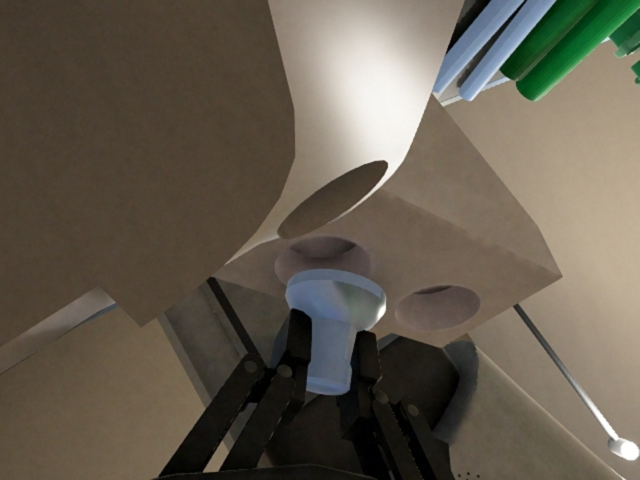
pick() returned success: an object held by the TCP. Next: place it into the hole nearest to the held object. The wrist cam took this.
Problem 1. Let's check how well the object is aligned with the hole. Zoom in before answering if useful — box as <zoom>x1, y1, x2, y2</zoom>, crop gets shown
<zoom>240, 190, 500, 450</zoom>
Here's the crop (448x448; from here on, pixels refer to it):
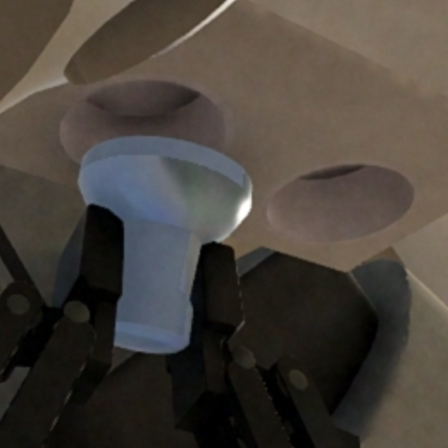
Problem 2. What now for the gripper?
Swing the object's tail end 10.7 deg right and 8.4 deg toward the camera, pivoting on its leading end. Move the object 4 mm left. Then push it straight in.
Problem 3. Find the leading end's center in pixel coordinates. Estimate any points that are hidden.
(165,178)
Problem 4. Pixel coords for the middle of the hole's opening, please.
(142,135)
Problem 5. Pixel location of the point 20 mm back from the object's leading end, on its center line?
(151,272)
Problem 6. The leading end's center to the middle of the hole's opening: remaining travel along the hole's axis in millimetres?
11 mm
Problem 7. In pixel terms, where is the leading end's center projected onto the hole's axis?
(144,179)
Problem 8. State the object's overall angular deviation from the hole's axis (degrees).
13.6
